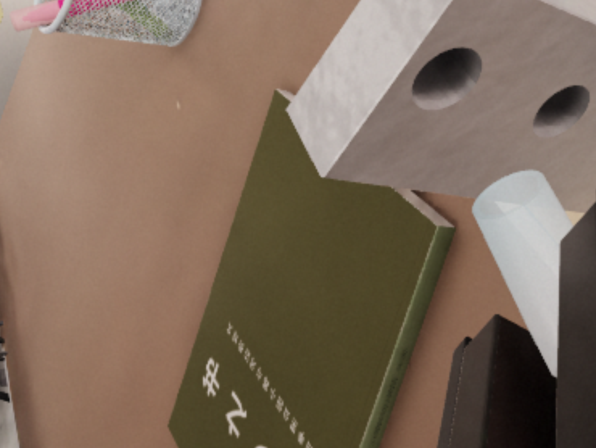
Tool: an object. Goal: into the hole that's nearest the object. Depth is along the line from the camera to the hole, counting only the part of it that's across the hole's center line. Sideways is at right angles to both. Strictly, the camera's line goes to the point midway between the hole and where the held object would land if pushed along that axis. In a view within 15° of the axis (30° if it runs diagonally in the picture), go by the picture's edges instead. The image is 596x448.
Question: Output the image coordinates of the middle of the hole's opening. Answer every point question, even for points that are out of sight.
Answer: (447, 79)
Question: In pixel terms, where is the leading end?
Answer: (508, 195)
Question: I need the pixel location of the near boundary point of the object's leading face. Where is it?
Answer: (497, 180)
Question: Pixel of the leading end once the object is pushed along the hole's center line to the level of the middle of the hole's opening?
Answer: (432, 89)
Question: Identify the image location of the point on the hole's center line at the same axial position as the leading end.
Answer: (525, 183)
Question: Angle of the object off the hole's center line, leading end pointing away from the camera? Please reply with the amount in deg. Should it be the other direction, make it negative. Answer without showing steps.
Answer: -4
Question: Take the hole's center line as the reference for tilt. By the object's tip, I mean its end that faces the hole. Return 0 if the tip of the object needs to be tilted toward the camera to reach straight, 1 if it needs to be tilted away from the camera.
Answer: 1
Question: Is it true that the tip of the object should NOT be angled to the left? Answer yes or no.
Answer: no
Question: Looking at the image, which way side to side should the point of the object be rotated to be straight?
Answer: Left
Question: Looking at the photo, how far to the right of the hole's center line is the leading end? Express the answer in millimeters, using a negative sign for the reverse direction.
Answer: -4.0
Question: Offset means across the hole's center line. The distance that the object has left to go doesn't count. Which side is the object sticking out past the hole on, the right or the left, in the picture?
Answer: left
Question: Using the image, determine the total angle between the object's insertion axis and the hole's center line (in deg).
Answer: 8°
